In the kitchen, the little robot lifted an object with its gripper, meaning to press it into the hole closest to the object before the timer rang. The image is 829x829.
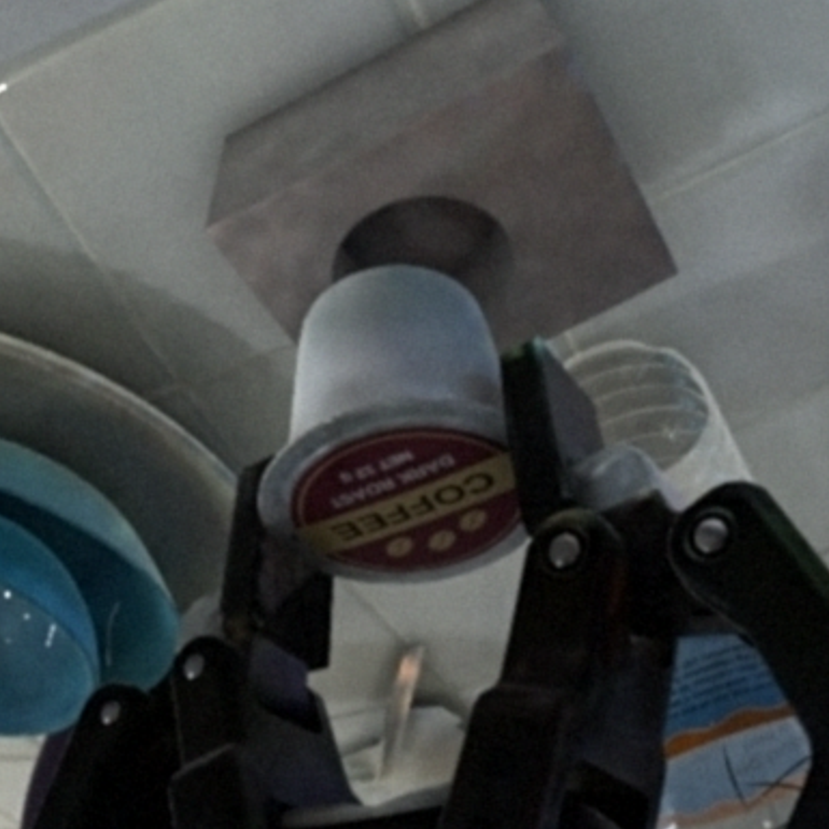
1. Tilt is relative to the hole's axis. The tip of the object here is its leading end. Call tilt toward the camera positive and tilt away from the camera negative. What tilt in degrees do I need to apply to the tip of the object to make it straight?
-2°
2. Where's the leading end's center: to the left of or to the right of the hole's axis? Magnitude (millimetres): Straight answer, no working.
8.2 mm left
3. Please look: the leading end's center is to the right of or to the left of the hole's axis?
left
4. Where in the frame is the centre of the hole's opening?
(424, 274)
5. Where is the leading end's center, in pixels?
(393, 333)
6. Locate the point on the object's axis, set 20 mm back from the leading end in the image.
(400, 401)
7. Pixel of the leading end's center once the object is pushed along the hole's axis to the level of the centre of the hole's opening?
(387, 277)
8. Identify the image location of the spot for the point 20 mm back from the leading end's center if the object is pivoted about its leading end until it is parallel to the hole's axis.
(399, 399)
